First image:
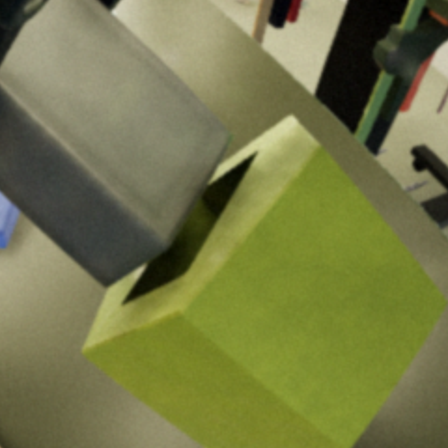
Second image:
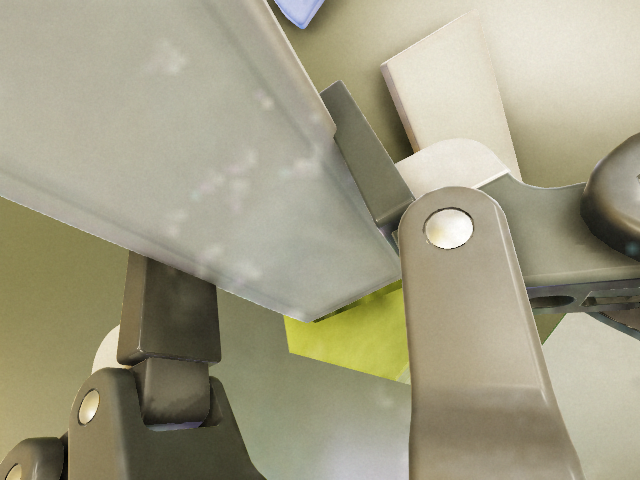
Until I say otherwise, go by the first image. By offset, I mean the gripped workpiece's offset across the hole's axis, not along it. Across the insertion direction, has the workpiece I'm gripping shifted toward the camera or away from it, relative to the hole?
It has shifted toward the camera.
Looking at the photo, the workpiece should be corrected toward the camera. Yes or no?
No
